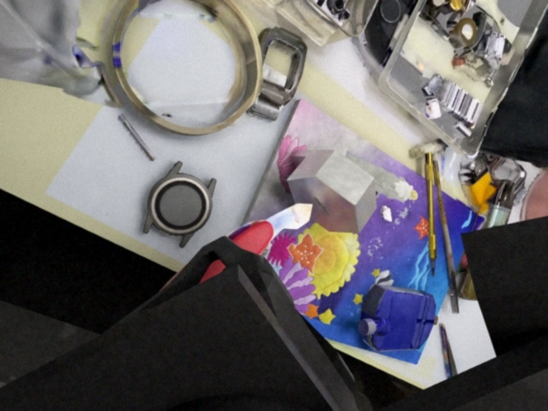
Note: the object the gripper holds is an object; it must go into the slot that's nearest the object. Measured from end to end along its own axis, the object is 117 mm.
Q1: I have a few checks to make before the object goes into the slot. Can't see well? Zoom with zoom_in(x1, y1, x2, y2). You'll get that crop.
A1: zoom_in(250, 160, 380, 290)
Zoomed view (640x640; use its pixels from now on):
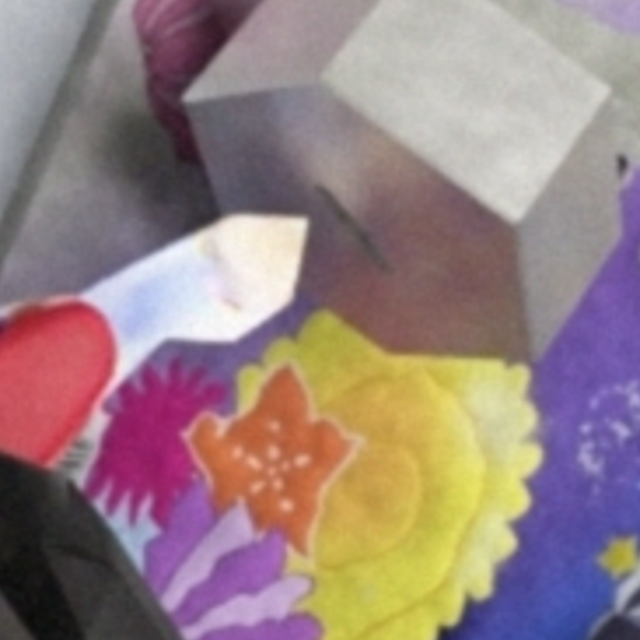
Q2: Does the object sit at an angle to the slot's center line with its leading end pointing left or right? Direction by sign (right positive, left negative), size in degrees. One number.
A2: 13
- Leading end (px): (307, 219)
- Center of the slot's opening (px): (355, 230)
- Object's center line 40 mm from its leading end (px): (63, 410)
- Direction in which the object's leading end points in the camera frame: [0.74, -0.54, 0.39]
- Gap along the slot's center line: 2.3 mm
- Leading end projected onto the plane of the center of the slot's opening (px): (317, 206)
